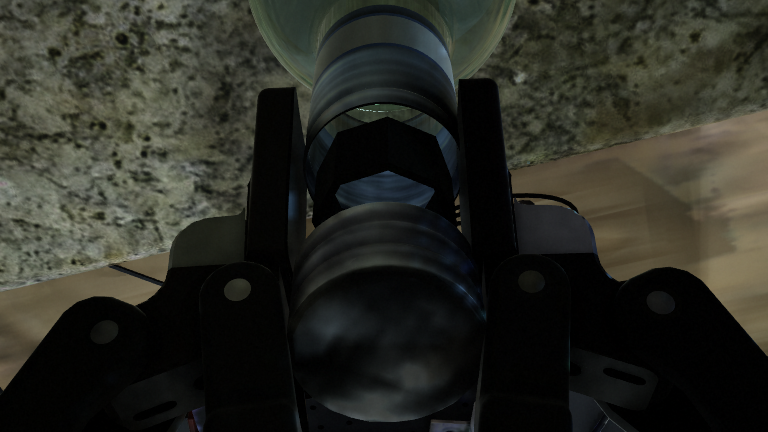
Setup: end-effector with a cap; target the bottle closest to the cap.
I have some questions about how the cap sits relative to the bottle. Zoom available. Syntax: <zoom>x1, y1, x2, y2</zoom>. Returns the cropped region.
<zoom>250, 130, 530, 410</zoom>
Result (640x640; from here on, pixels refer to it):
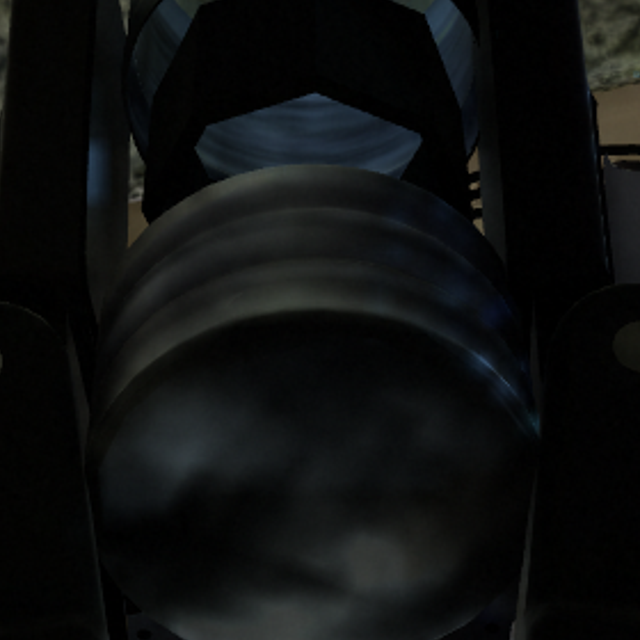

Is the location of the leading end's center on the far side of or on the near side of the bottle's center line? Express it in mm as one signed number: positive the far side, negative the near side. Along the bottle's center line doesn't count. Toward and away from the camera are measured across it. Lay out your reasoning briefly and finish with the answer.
Leading end at (309,334), bottle at (307,216)
Gap along the axis ≈ 9.8 mm
Pushed straight on, it lands at (309,249)
Its miss has a component of 33.5 px to the far side
Scale that way ≈ 10.84 px/mm
Offset = 33.5 / 10.84 = 3.1 mm
=> 3.1

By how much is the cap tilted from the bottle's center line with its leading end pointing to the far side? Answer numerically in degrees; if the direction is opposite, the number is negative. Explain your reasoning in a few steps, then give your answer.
Leading end at (309,334)
10 mm back along its center line: (313,426)
If it were straight, that would be at (310,430)
The difference has a component of 4.7 px to the near side
At about 11.22 px/mm, that's 4.7 / 11.22 = 0.4 mm
Its back end leans asin(0.4 / 10) = 2° that way, so its leading end points to the far side
=> 2
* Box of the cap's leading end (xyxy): [99, 157, 518, 493]
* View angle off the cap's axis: 37 degrees
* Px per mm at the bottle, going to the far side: 11.0
